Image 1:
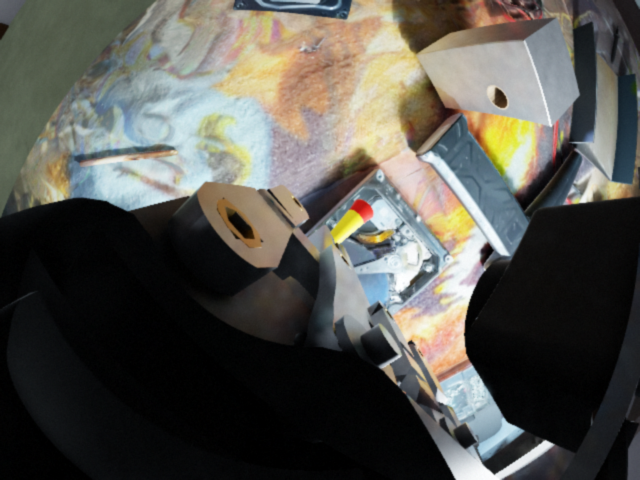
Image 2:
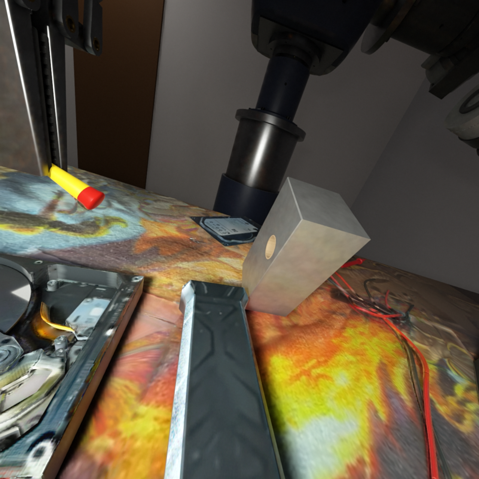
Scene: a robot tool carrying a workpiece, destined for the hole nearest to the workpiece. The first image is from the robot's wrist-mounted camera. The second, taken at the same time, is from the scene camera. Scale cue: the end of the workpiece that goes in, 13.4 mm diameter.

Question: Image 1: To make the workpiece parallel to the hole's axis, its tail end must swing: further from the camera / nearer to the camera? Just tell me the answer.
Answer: Further
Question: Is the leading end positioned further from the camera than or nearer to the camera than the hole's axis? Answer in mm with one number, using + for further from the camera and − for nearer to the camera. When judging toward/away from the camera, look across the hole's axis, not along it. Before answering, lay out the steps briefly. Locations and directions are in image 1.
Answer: Image 1: leading end at [365, 207], hole at [497, 97]
Image 2: leading end at [98, 203], hole at [270, 247]
Let g be the gap along the axis, d the offset away from image 1's camera, and s the offset downward in image 1
s ≈ 0.4 mm
In image 1 it looks 89.8 mm out along the axis: 0.77 g + 0.64 d = 89.8
In image 2 it looks 0.2 mm across the axis (down is positive): 0.98 d + 0.2 s = 0.2
Solving: g = 116.5 mm, d = 0.1 mm
=> 0.1
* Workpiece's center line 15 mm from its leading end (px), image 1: [348, 224]
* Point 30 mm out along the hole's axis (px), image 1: [470, 119]
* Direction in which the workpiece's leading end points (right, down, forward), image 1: [0.68, -0.66, 0.31]
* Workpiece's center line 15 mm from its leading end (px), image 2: [74, 186]
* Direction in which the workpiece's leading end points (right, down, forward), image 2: [0.72, 0.61, 0.33]
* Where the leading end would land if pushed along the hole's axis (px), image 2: [270, 247]
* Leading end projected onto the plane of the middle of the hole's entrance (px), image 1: [498, 98]
